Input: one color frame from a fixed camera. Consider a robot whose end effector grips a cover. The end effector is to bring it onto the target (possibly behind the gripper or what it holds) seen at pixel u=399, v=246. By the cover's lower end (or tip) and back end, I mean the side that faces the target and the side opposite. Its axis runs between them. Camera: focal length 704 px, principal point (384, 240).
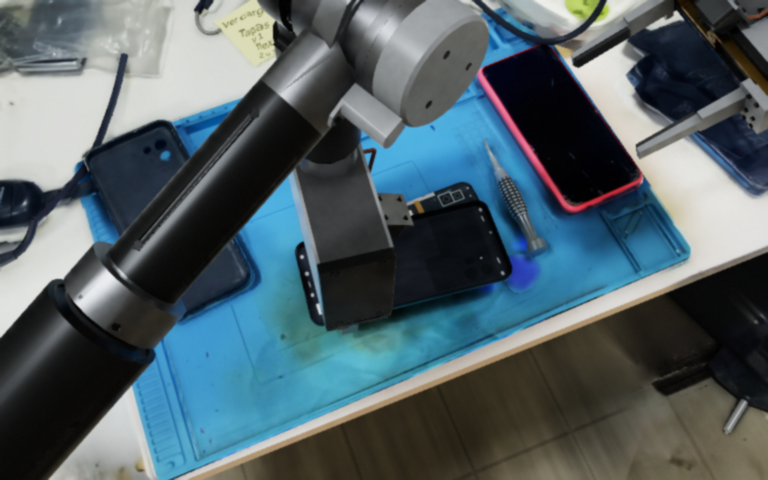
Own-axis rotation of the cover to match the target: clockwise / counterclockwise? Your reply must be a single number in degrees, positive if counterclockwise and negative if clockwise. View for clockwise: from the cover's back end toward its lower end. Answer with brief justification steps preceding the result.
Across its lower end, its midline runs from (306, 287) to (495, 241)
Matched to the target, that would run from (309, 299) to (490, 231)
So it's rolled about 7° clockwise
Final answer: 7
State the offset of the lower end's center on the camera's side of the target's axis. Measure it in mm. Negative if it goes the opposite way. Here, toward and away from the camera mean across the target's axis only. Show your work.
Lower end at (402, 264), target at (399, 246)
Gap along the axis ≈ 9.7 mm
Pushed straight on, it lands at (402, 269)
Its miss has a component of 22.1 px towards the camera
Scale that way ≈ 1.1 px/mm
Offset = 22.1 / 1.1 = 20.1 mm
Final answer: 20.1
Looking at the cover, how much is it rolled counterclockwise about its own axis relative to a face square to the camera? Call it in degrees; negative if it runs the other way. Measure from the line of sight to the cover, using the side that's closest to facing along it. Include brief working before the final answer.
Across its lower end, its midline runs from (306, 287) to (495, 241)
Square to the camera, that would run from (304, 262) to (501, 266)
So it's rolled about 17° counterclockwise
Final answer: 17
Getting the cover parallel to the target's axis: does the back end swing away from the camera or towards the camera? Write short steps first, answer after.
If it were straight, the cover would be seen about 24° from end-on
It's seen about 28° from end-on
Its back end leans 28 - 24 = 4° away from the camera, so its lower end points towards the camera
Final answer: towards
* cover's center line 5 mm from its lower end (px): (402, 261)
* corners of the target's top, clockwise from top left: (292, 244), (468, 178), (507, 249), (323, 322)
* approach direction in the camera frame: [0.02, 0.44, 0.90]
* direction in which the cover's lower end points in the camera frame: [0.01, 0.50, 0.87]
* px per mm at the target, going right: 1.2
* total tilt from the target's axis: 4 degrees
